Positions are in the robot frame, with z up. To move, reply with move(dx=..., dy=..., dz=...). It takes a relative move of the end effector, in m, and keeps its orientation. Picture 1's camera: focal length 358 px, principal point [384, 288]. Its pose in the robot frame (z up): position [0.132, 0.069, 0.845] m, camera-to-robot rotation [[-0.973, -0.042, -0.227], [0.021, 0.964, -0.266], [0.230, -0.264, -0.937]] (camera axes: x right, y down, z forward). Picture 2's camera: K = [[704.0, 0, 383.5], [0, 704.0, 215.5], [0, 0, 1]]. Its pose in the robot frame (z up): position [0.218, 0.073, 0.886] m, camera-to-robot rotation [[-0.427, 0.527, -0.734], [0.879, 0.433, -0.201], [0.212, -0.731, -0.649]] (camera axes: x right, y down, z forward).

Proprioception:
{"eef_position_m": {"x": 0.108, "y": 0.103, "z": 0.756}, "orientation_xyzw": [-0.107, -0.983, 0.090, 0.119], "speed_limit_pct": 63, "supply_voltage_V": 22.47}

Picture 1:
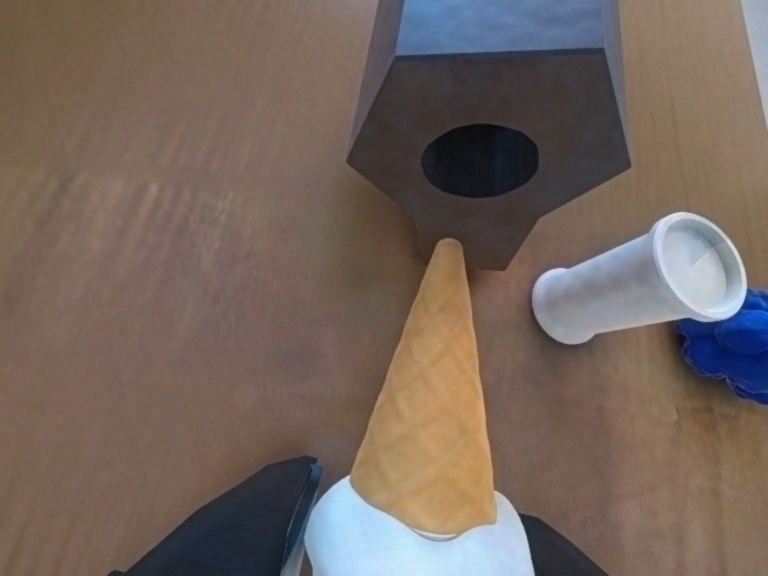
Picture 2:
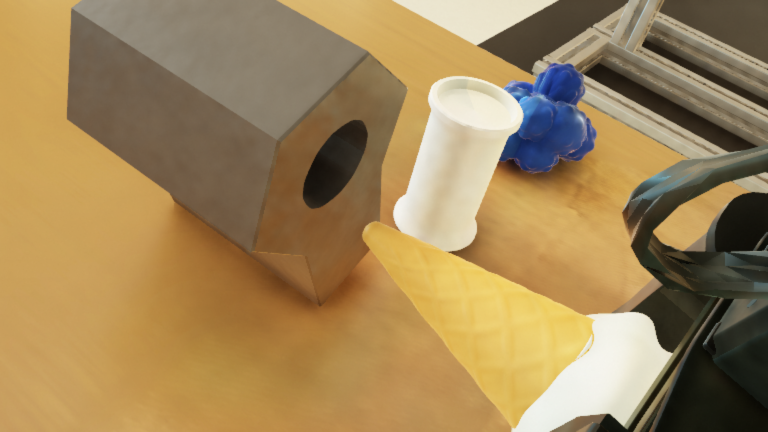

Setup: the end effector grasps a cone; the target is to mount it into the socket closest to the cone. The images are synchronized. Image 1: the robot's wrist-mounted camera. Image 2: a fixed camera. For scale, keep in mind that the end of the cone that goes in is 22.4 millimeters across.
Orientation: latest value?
[-0.107, -0.983, 0.090, 0.119]

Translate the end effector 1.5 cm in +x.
move(dx=0.015, dy=0.000, dz=0.000)

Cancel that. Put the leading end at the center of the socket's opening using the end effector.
move(dx=-0.002, dy=-0.011, dz=0.011)
